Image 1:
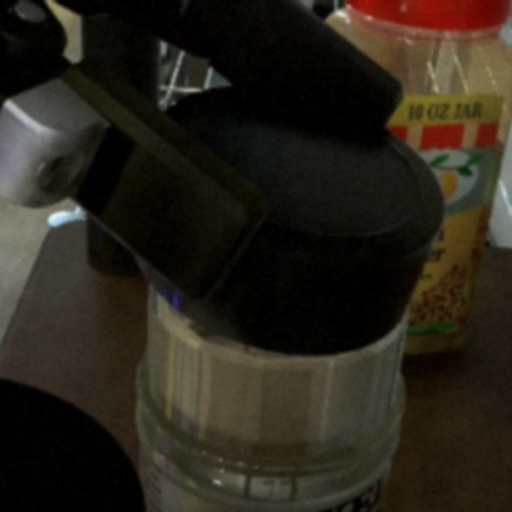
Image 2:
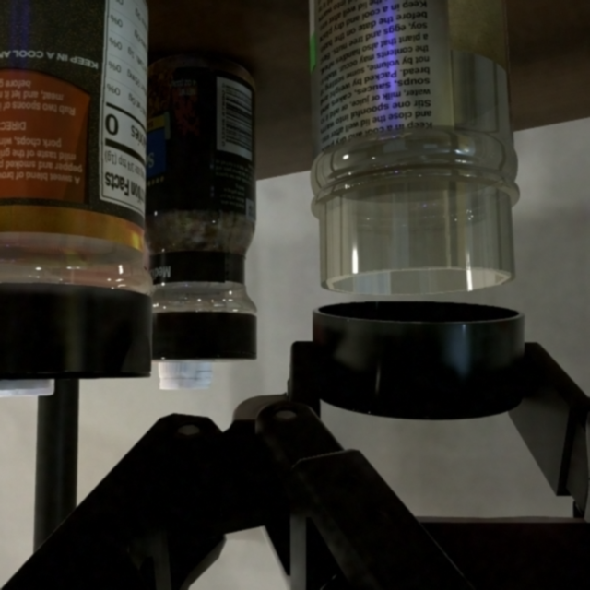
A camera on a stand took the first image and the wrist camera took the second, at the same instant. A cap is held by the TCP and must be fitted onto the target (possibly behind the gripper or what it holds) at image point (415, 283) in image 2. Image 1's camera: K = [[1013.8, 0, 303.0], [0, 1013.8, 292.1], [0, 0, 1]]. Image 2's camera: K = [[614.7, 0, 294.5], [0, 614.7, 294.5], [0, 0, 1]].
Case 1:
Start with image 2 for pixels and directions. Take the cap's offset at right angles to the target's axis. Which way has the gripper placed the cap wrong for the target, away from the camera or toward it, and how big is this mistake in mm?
Toward the camera, 2 mm.
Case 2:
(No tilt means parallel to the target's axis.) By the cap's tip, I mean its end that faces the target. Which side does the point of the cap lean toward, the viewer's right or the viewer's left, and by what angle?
The viewer's right, 3°
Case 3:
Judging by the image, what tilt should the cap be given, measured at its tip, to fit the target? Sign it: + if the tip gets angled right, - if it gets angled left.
-3°
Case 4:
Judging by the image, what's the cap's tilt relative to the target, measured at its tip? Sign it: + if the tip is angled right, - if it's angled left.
3°
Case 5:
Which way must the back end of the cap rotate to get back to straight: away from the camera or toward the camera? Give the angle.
Toward the camera, 12°
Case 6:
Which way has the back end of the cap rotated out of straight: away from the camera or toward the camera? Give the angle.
Away from the camera, 12°
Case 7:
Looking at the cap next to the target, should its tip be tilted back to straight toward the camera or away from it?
Its tip should be tilted back away from the camera.
